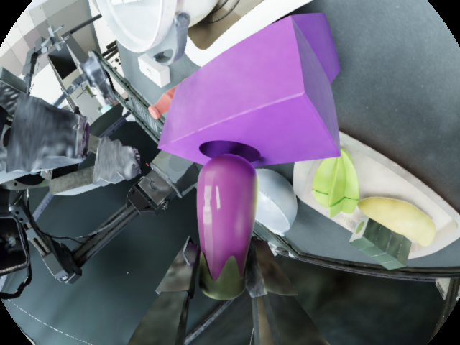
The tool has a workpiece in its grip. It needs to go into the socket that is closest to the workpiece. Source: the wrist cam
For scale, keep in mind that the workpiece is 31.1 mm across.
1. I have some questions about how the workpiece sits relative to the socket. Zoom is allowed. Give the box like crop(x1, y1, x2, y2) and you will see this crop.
crop(140, 90, 390, 340)
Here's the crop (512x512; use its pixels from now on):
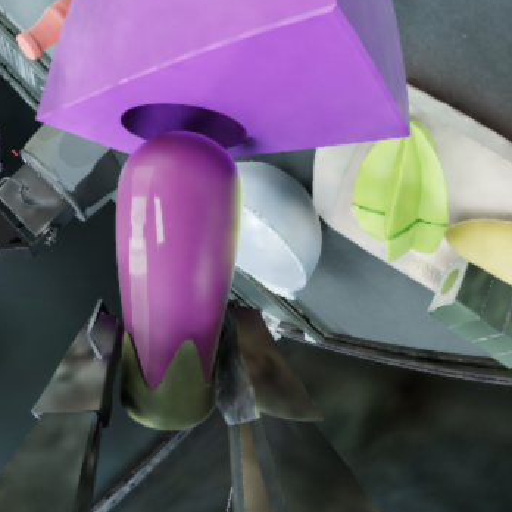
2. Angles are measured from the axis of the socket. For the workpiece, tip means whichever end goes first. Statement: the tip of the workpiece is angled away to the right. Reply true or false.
false
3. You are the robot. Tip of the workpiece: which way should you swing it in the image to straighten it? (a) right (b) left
a
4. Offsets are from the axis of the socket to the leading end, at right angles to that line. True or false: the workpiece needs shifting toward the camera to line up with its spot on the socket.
False
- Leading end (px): [183, 134]
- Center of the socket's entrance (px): [183, 130]
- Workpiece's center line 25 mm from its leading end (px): [178, 232]
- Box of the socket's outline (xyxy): [120, 103, 246, 150]
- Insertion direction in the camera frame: [0.12, -0.96, 0.24]
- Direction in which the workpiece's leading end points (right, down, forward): [0.06, -0.97, 0.24]
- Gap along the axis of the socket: 2.8 mm
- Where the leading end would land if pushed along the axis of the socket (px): [185, 124]
